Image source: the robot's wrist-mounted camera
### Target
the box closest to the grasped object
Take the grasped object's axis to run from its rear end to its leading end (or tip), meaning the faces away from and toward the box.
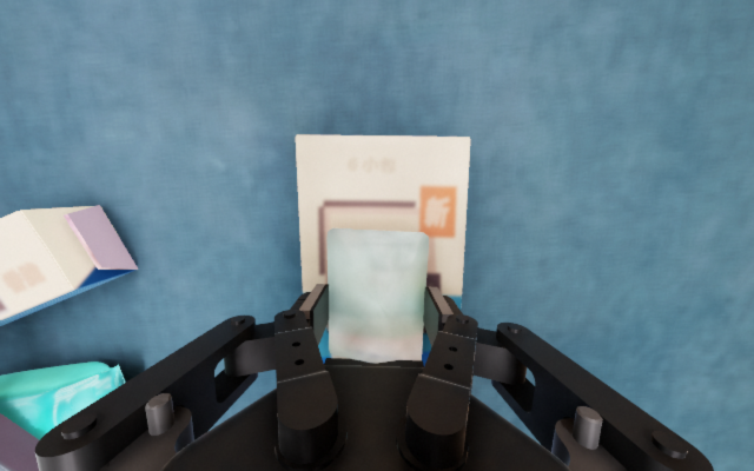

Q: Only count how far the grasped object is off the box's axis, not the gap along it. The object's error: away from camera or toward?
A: Toward the camera.
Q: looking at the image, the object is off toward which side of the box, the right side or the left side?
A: the left side
